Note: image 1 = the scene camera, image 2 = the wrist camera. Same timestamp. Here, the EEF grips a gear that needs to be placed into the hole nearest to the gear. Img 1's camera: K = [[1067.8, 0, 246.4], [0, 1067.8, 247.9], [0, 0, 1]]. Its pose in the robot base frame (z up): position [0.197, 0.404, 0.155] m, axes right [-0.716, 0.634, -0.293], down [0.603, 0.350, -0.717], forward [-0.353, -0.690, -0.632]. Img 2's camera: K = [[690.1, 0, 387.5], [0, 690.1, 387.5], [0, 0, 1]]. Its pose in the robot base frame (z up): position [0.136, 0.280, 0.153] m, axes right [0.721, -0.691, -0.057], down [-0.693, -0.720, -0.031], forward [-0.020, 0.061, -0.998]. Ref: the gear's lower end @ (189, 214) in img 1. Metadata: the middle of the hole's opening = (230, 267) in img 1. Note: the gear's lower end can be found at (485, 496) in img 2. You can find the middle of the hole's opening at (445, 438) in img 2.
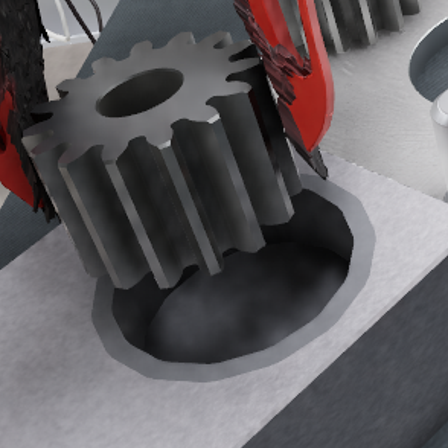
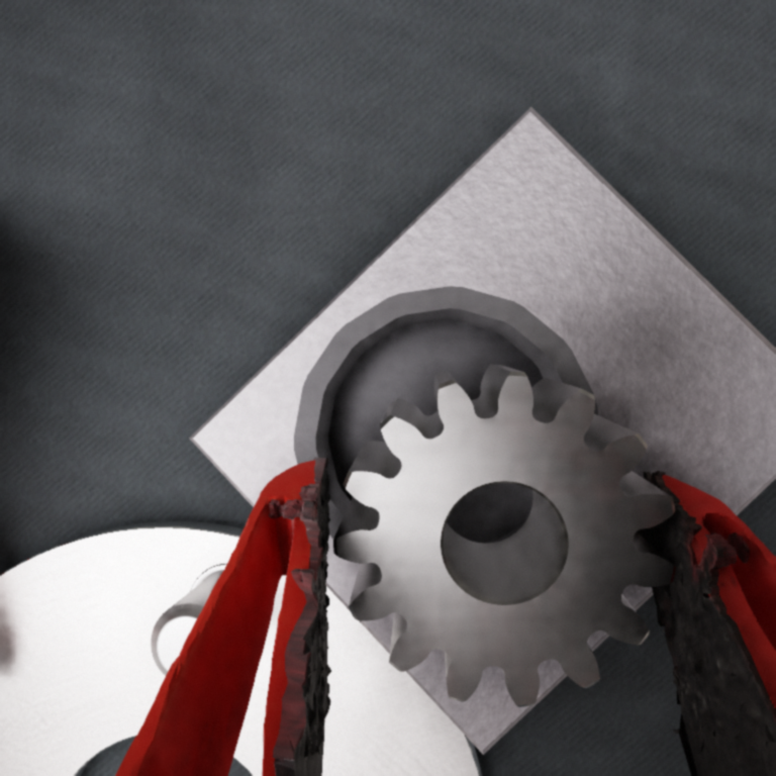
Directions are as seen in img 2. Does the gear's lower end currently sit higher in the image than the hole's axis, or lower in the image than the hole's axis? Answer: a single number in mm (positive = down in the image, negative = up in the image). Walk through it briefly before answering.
Leading end at (485, 496), hole at (445, 438)
Gap along the axis ≈ 6.3 mm
Pushed straight in, it lands at (482, 491)
Its miss has a component of 53.0 px down in the image
Scale that way ≈ 5.9 px/mm
Offset = 53.0 / 5.9 = 9.0 mm
So: 9.0

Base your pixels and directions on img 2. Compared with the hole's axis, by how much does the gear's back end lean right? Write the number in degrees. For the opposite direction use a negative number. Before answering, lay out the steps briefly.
Leading end at (485, 496)
20 mm back along its center line: (499, 531)
If it were straight, that would be at (498, 515)
The difference has a component of 0.9 px right
At about 7.66 px/mm, that's 0.9 / 7.66 = 0.1 mm
Its back end leans asin(0.1 / 20) = 0° that way
So: 0

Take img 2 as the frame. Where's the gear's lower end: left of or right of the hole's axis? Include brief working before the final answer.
Leading end at (485, 496), hole at (445, 438)
Gap along the axis ≈ 6.3 mm
Pushed straight in, it lands at (482, 491)
Its miss has a component of 36.6 px right
Scale that way ≈ 5.91 px/mm
Offset = 36.6 / 5.91 = 6.2 mm
So: Right

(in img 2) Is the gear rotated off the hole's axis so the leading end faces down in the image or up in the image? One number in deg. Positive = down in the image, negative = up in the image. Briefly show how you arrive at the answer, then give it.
Leading end at (485, 496)
20 mm back along its center line: (499, 531)
If it were straight, that would be at (498, 515)
The difference has a component of 15.4 px down in the image
At about 7.65 px/mm, that's 15.4 / 7.65 = 2.0 mm
Its back end leans asin(2.0 / 20) = 6° that way, so its leading end points up in the image
So: -6
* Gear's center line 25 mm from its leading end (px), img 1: (140, 95)
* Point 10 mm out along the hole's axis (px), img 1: (212, 225)
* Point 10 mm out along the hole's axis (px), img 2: (447, 441)
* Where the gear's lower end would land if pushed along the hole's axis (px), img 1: (200, 240)

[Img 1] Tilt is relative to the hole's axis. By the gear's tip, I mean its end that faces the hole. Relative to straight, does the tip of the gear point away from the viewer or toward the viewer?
toward
